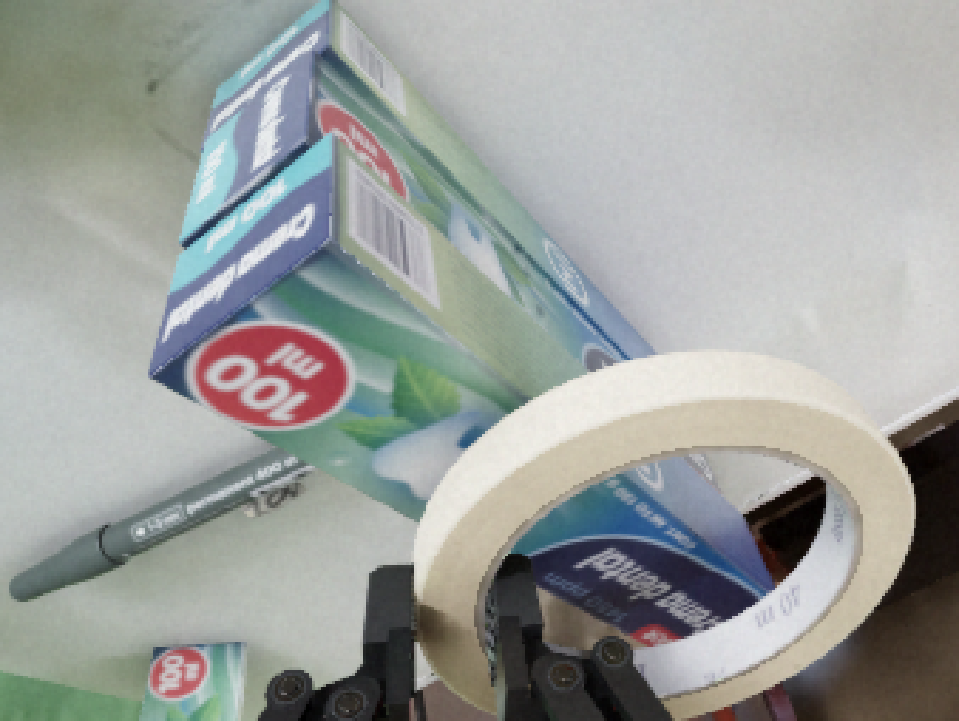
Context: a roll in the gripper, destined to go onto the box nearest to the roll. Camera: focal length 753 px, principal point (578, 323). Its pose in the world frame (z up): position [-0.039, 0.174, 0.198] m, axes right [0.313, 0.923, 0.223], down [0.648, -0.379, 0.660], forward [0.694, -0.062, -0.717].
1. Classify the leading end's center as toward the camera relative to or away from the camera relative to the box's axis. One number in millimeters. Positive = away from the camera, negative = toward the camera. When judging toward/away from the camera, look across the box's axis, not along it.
-0.5

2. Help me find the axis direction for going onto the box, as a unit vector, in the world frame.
[0.00, 0.00, -1.00]

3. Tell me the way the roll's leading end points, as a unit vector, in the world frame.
[0.15, -0.01, -0.99]

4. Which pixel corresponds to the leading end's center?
(657, 543)

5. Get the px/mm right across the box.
4.4

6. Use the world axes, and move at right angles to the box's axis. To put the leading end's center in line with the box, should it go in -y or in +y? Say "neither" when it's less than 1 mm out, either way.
-y

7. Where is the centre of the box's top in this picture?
(566, 528)

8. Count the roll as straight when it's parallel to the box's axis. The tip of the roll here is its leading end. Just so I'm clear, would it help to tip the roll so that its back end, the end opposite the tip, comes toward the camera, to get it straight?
No

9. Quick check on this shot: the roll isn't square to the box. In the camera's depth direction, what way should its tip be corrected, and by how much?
Toward the camera, 8°

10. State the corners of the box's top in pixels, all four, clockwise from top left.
(139, 381), (330, 237), (785, 604), (672, 661)

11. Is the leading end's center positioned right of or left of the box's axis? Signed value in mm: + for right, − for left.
18.8

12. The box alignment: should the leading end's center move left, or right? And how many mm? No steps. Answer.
left, 18.8 mm

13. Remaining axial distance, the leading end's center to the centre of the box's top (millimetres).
10.4 mm

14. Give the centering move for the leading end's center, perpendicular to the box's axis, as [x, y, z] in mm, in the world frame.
[-2.2, -18.7, 0.0]

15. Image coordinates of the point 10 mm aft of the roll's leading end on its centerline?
(670, 580)

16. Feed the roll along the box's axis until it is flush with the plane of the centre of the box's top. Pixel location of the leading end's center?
(644, 503)

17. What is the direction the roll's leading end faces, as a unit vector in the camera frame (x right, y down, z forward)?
[-0.18, -0.55, 0.81]
